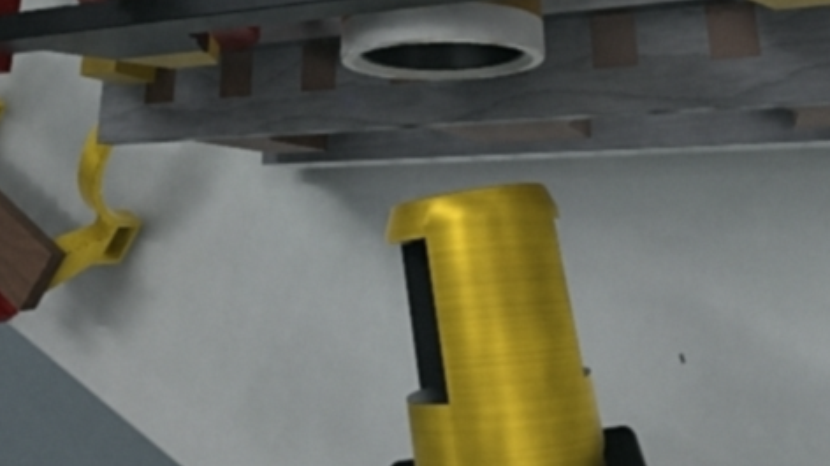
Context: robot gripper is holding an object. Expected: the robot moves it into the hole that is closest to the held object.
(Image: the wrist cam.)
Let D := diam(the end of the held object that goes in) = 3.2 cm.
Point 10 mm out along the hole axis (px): (443, 110)
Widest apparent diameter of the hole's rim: 173 px
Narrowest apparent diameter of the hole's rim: 33 px
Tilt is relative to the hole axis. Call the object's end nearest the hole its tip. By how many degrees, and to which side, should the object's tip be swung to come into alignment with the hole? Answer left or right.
8 degrees, right
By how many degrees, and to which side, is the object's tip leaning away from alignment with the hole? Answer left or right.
8 degrees, left
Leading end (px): (467, 196)
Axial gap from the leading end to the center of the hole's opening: 26.6 mm
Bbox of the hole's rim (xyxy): [355, 42, 528, 75]
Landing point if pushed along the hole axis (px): (463, 54)
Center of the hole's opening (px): (441, 60)
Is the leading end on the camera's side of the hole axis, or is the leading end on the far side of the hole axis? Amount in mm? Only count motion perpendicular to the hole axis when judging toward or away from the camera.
Camera's side, 5.4 mm
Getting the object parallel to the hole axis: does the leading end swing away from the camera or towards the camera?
Towards
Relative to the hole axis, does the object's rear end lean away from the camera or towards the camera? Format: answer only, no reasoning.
Towards
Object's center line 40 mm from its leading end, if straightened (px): (475, 438)
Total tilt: 8 deg
